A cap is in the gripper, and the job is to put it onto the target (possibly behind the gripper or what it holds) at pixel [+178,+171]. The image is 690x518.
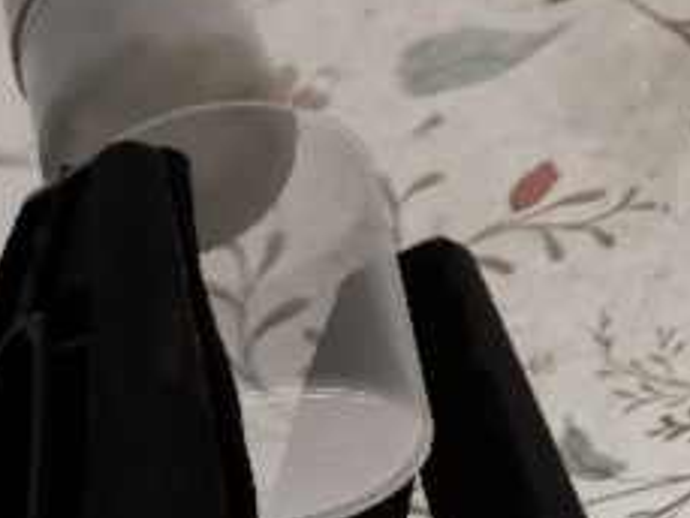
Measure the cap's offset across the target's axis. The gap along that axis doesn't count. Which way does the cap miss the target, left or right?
right

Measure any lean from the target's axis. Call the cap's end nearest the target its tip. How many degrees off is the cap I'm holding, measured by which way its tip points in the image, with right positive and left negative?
9°

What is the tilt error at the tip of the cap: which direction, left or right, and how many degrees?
Right, 9°

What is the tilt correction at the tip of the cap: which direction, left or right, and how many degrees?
Left, 9°

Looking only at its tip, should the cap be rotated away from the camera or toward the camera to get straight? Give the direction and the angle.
Away from the camera, 17°

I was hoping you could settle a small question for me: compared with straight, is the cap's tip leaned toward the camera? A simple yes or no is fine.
Yes
